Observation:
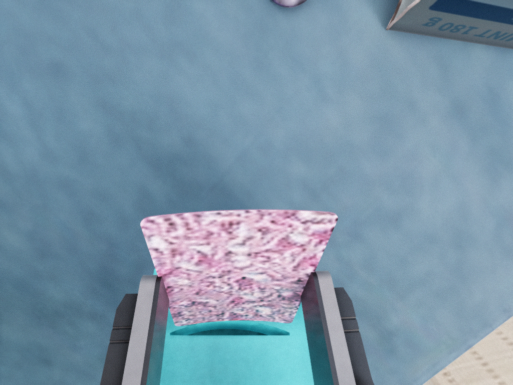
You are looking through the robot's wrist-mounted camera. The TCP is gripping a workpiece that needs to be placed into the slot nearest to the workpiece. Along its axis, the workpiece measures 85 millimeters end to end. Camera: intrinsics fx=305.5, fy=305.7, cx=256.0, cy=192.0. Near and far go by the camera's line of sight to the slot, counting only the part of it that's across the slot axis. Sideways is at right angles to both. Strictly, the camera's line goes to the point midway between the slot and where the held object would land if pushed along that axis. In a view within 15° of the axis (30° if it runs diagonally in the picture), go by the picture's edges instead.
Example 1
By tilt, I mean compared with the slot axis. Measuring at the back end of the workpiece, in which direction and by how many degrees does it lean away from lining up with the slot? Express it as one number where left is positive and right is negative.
+6°
